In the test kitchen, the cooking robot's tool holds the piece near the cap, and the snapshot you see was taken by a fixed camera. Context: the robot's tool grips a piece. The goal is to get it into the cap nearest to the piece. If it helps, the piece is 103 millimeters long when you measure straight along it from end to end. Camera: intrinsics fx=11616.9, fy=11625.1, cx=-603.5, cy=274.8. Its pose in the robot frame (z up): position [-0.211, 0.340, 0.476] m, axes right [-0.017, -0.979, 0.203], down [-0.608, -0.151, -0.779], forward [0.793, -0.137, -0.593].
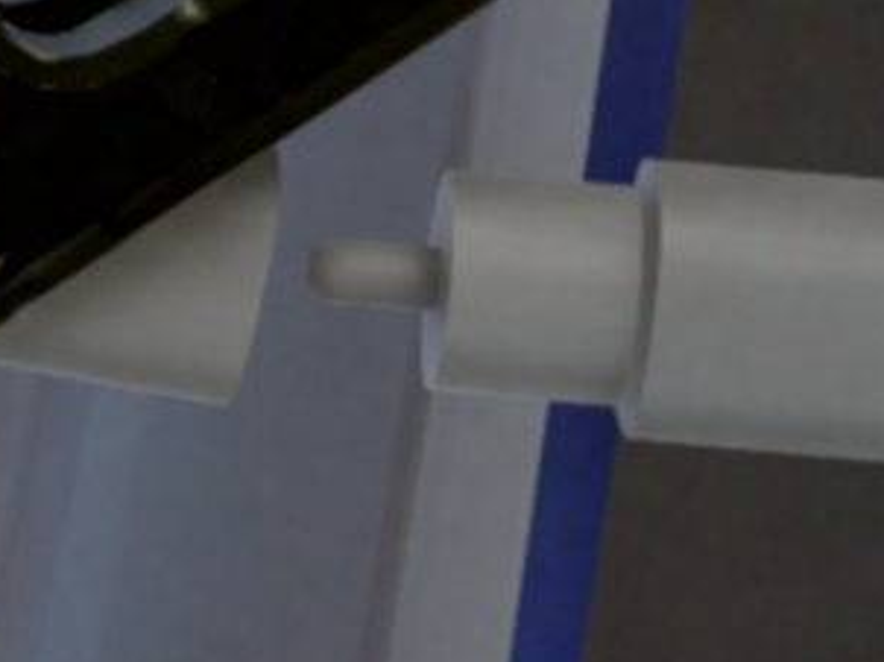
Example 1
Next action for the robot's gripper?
Swing the piece's rear end 5 deg down in the image and 5 deg away from the camera, pivoting on its leading end. Then push it straight in.

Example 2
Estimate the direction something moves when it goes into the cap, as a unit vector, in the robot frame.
[0.04, 1.00, 0.00]

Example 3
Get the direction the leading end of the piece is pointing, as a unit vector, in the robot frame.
[0.05, 0.99, -0.11]

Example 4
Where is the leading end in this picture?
[305, 268]

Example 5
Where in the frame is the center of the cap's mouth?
[243, 266]

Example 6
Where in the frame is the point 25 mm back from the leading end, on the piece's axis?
[833, 315]

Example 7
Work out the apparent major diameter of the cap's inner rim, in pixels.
232 px

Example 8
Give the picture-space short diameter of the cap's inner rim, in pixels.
42 px

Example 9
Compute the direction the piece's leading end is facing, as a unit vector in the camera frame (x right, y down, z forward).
[-1.00, -0.09, -0.03]

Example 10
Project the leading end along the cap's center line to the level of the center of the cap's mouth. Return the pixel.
[245, 257]

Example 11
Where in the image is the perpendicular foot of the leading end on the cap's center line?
[303, 276]
